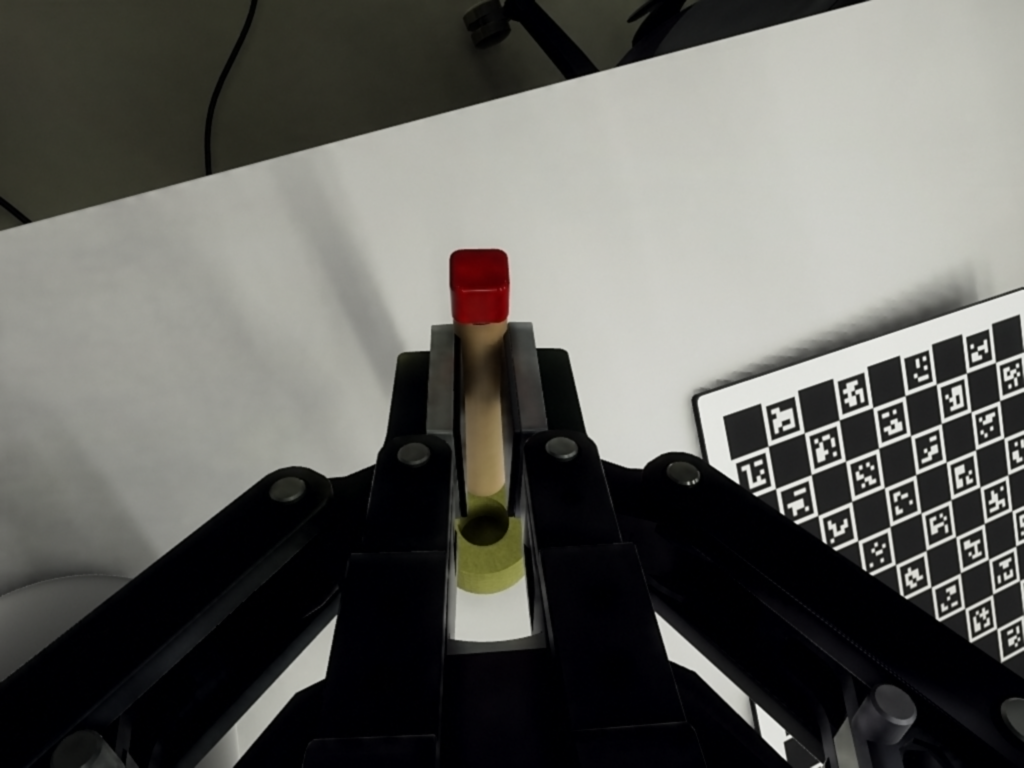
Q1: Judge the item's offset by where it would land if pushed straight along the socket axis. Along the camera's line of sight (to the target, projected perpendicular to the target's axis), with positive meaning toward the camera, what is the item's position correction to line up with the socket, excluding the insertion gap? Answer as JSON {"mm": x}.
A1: {"mm": 4.2}
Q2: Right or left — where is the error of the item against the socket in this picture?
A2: Right
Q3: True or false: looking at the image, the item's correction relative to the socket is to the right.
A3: False
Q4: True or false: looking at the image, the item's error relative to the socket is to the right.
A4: True
